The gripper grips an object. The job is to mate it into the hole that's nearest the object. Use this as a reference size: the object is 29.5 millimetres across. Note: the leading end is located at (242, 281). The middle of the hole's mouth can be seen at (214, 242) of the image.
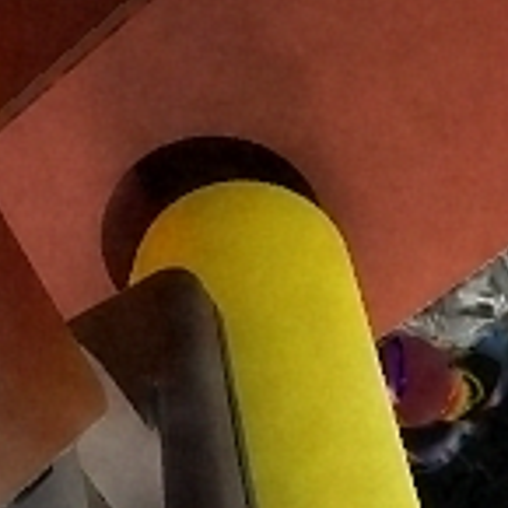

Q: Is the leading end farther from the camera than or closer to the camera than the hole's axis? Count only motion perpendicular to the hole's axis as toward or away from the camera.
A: farther

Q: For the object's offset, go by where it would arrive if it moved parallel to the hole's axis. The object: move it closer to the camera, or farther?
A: Closer
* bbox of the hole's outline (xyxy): [100, 135, 326, 339]
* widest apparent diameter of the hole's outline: 227 px
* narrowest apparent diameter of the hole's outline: 203 px
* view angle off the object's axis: 28 degrees
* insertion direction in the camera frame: [-0.02, -0.33, 0.94]
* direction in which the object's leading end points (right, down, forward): [-0.02, -0.31, 0.95]
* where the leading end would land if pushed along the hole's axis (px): (242, 270)
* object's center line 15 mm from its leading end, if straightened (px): (243, 344)
